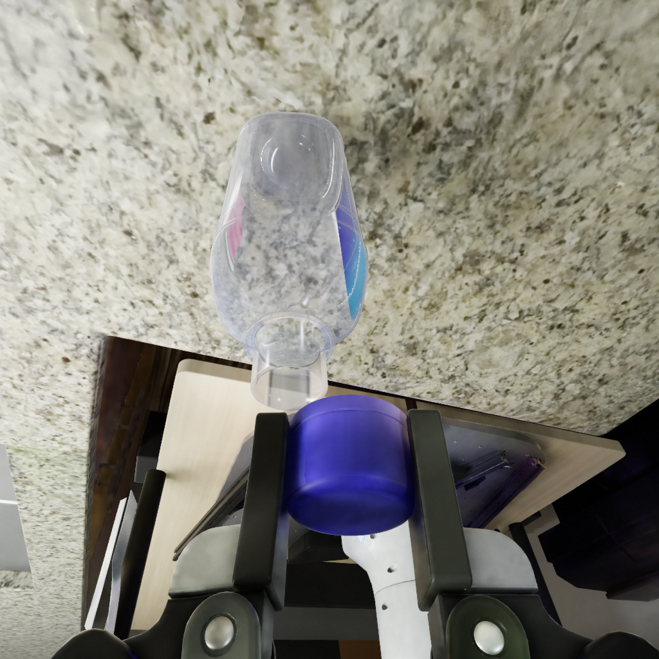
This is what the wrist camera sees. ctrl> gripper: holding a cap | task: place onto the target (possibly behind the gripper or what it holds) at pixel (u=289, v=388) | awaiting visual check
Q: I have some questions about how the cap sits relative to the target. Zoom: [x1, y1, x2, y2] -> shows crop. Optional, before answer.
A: [140, 220, 530, 610]
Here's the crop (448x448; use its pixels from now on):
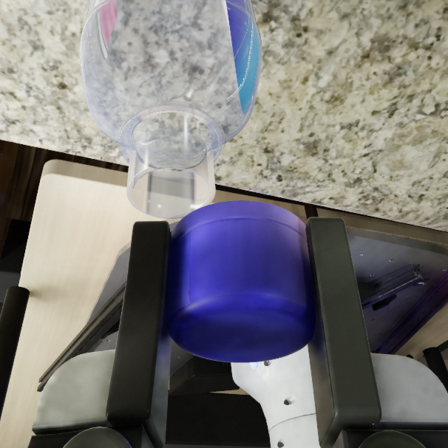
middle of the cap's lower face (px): (239,241)
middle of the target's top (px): (171,193)
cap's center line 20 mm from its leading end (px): (242,330)
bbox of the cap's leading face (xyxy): [171, 199, 309, 276]
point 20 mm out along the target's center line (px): (170,255)
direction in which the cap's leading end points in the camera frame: [0.01, -0.70, 0.72]
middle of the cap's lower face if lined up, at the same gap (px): (169,280)
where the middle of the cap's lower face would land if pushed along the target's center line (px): (230,152)

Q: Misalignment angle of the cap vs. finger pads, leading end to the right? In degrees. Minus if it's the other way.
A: 0

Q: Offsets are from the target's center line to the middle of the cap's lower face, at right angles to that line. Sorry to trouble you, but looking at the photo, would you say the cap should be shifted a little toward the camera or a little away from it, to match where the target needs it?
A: away

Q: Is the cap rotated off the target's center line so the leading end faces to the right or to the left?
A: right

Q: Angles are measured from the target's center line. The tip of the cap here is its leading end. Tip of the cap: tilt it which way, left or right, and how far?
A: 3° to the left
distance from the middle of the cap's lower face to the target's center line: 23.3 mm
